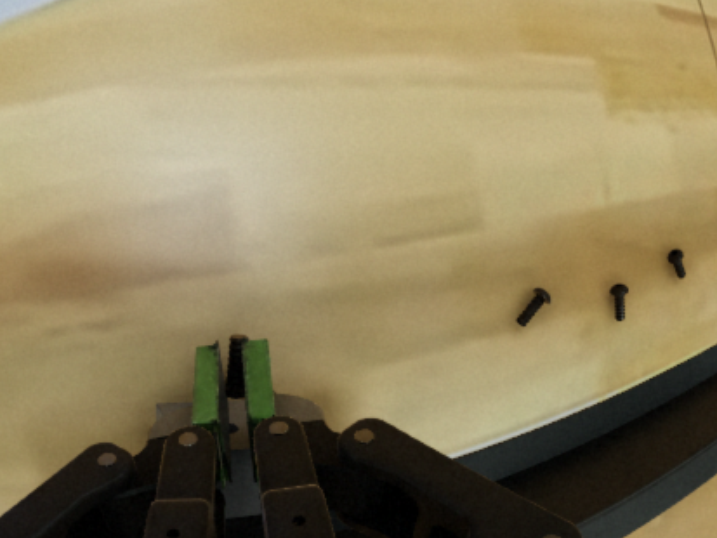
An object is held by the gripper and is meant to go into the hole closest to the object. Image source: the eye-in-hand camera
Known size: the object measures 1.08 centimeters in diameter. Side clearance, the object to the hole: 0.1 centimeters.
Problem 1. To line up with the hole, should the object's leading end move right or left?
Left

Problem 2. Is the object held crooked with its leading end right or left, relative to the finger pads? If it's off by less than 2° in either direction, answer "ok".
Left

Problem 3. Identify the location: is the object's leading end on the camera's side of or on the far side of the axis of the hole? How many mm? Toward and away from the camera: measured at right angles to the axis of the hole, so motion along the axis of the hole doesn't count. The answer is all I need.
7 mm to the camera's side

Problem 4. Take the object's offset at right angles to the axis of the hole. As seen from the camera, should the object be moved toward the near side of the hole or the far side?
far

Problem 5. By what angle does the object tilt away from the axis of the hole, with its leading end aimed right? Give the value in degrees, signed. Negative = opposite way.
-1.7
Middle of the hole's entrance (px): (219, 428)
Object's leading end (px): (234, 395)
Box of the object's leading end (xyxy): [219, 390, 249, 401]
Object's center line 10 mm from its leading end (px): (236, 365)
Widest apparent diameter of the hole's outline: 38 px
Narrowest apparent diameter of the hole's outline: 13 px
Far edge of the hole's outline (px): (220, 421)
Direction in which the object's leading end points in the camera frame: [-0.08, 0.99, 0.11]
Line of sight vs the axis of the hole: 70.4°
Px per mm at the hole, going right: 3.0
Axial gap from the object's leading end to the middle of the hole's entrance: 14 mm
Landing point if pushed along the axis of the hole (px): (232, 436)
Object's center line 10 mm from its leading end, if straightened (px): (235, 364)
